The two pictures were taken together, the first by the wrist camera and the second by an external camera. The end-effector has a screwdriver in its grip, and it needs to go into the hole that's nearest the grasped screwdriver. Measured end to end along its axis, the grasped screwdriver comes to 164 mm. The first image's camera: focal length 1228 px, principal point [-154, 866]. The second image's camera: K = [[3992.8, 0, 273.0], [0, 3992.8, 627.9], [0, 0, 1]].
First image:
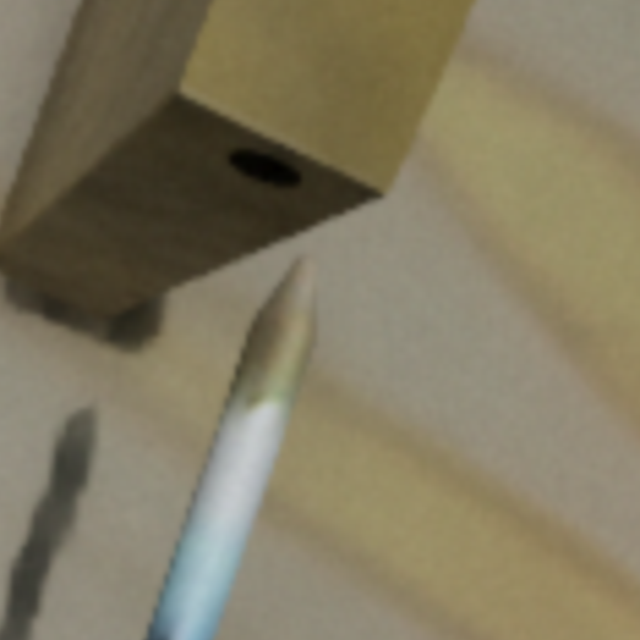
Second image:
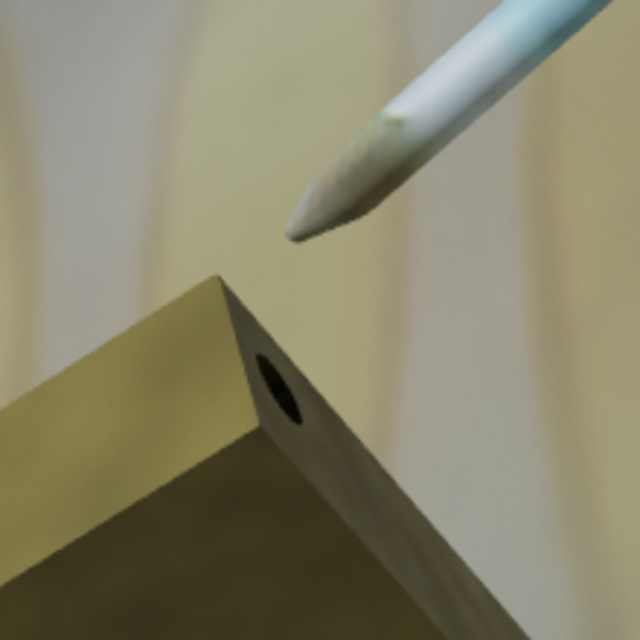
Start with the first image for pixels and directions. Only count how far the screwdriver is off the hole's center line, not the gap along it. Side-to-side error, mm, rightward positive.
6 mm
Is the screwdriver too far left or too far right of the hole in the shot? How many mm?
Right, 6 mm
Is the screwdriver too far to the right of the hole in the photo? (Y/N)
Y
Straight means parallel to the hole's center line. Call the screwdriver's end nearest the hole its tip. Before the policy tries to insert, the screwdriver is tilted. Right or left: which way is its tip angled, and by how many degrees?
Left, 6 degrees
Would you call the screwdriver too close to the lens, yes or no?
Yes
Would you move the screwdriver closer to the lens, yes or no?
No
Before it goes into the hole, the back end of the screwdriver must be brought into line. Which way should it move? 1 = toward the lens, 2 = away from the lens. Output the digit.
2
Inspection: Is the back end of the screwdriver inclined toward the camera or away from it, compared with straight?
The back end is inclined 8° toward the camera.
